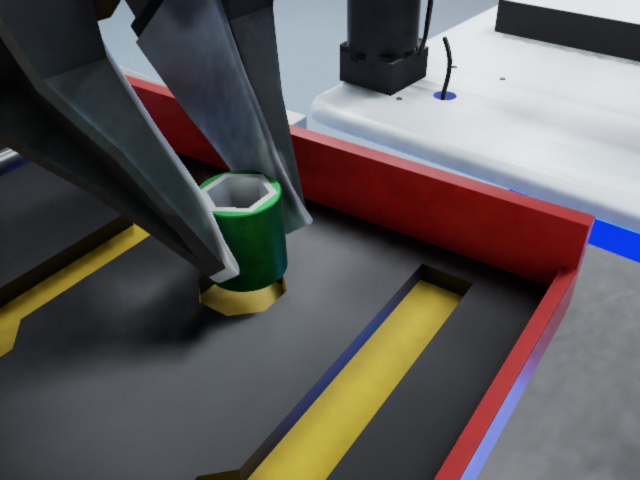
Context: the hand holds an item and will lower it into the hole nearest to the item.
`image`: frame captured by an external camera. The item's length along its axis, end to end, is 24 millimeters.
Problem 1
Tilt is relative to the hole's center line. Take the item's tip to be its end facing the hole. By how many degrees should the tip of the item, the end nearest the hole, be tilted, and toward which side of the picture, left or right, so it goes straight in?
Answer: 2° to the left

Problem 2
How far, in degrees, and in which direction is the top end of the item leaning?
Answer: 2° to the left

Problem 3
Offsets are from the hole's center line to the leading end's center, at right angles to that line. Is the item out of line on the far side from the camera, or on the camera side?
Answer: On the camera side, 2.0 mm.

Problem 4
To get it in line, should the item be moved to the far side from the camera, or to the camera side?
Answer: To the far side from the camera, 2.0 mm.

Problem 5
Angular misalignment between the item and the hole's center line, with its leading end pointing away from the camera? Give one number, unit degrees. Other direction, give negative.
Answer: +1
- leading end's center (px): (247, 266)
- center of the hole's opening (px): (242, 285)
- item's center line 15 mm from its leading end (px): (241, 221)
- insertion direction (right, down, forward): [0.01, 0.81, 0.59]
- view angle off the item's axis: 52 degrees

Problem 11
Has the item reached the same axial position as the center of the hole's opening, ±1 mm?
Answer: no
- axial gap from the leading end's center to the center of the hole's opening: 8.1 mm
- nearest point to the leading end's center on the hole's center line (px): (239, 262)
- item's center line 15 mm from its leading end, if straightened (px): (243, 220)
